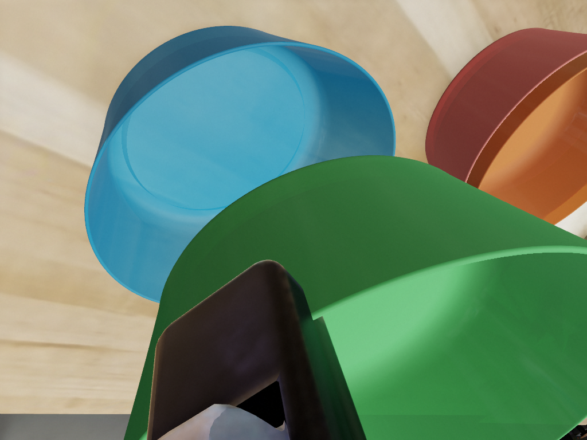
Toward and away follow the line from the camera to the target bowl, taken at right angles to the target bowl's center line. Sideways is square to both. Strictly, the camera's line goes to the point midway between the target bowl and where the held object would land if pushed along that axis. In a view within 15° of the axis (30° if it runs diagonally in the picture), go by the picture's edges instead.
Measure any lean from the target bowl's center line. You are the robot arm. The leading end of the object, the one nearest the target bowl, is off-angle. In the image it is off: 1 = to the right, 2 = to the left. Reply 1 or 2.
1
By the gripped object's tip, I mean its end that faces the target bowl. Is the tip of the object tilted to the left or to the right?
The tip is tilted to the right.
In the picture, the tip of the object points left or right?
right
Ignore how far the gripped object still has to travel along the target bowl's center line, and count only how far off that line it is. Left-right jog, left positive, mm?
3.9 mm
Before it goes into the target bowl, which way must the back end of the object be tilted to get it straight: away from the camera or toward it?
The back end must be tilted 7° away from the camera.
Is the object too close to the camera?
Yes.
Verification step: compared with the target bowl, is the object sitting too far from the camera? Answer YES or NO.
NO
